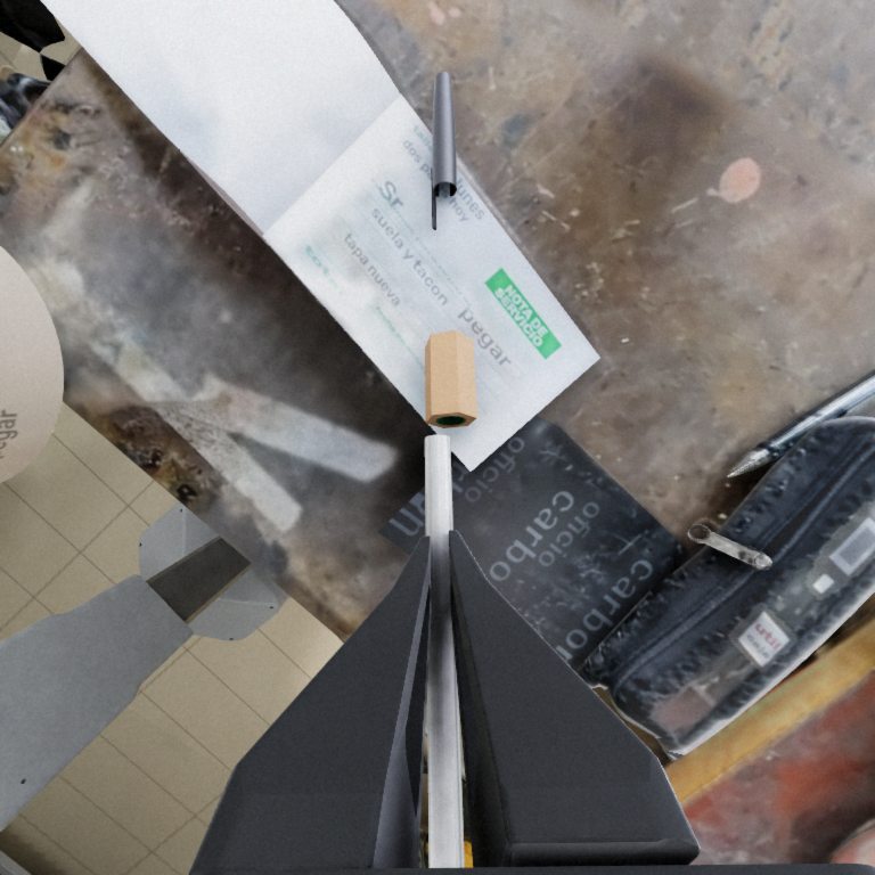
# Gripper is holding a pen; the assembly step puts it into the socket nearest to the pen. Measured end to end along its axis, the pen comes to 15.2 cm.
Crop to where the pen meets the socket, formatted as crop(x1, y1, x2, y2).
crop(350, 400, 510, 560)
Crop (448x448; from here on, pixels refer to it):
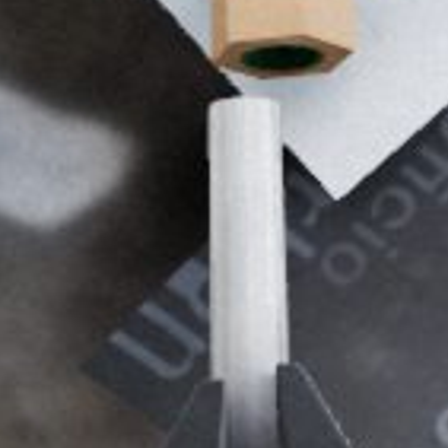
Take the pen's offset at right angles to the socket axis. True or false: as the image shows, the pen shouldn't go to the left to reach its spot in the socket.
True
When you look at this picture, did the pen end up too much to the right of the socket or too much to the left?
left
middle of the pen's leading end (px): (244, 106)
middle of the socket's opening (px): (282, 58)
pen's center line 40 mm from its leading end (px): (251, 404)
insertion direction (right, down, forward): [-0.02, -0.96, 0.26]
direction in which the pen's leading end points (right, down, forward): [-0.02, -0.96, 0.27]
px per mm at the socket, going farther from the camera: 2.1
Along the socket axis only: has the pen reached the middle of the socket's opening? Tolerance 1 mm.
no
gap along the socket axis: 8 mm
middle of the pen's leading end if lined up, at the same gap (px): (283, 109)
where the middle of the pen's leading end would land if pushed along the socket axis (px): (243, 54)
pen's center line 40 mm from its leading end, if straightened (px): (250, 404)
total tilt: 0°
